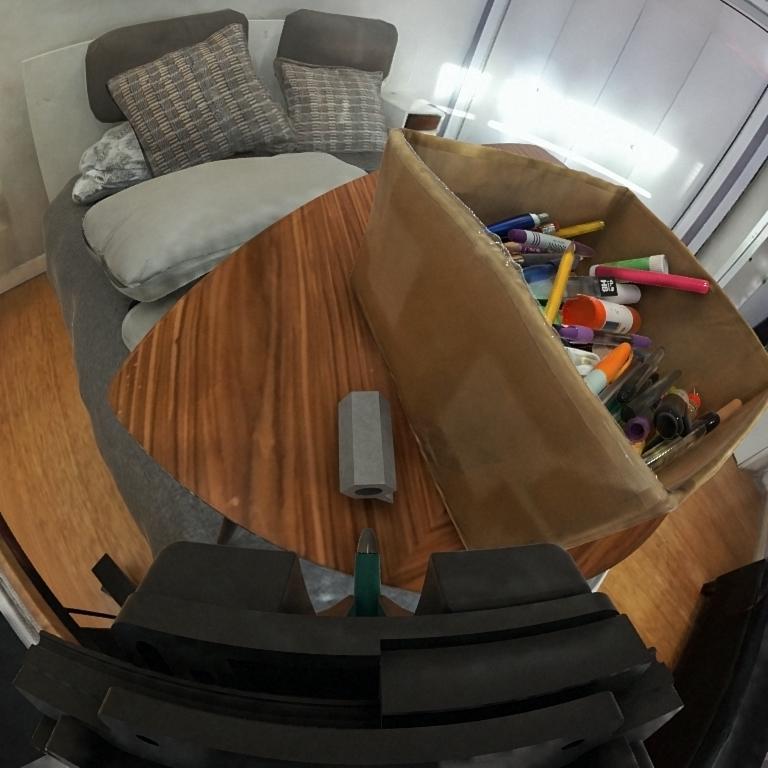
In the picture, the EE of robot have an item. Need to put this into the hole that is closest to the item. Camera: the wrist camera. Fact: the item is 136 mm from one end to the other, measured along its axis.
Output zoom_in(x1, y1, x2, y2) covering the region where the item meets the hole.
zoom_in(280, 470, 450, 640)
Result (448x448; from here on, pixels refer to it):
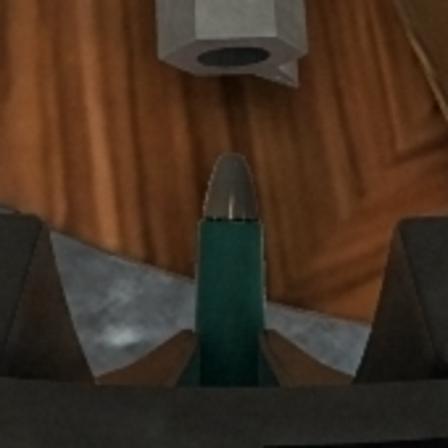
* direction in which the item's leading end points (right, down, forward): [0.00, -0.91, 0.41]
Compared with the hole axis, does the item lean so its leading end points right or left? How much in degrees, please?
4° right
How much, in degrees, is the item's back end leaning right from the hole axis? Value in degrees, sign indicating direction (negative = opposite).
-4
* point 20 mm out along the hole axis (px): [240, 180]
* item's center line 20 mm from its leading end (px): [230, 279]
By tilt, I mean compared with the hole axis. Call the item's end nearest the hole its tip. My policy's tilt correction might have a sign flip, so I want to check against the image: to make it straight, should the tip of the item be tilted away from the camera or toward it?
The tip should be tilted away from the camera.
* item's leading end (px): [231, 154]
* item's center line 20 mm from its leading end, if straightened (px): [238, 279]
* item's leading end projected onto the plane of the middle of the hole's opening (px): [226, 60]
